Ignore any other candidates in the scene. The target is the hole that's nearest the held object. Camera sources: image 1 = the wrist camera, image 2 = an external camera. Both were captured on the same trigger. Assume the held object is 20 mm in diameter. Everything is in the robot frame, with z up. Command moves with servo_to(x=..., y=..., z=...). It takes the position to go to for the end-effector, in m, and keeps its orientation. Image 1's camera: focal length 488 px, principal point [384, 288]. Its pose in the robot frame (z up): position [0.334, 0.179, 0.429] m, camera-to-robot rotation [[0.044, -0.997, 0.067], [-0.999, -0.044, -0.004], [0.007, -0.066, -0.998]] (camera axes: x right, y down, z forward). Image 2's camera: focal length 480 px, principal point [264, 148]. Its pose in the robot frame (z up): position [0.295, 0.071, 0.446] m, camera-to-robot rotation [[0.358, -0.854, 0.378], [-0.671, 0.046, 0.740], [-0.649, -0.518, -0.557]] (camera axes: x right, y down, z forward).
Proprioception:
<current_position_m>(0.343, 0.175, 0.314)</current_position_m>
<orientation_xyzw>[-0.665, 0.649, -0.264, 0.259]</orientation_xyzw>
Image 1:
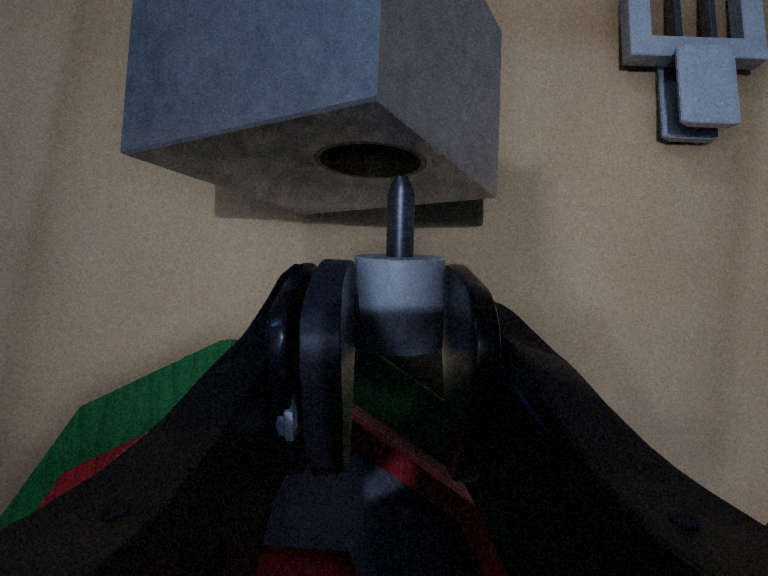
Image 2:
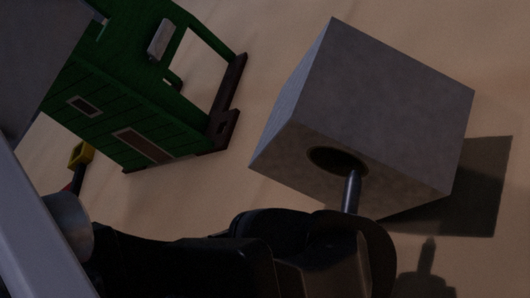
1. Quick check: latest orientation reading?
[-0.665, 0.649, -0.264, 0.259]

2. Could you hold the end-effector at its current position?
servo_to(x=0.343, y=0.175, z=0.314)

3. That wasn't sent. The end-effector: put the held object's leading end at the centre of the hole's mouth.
servo_to(x=0.345, y=0.182, z=0.317)
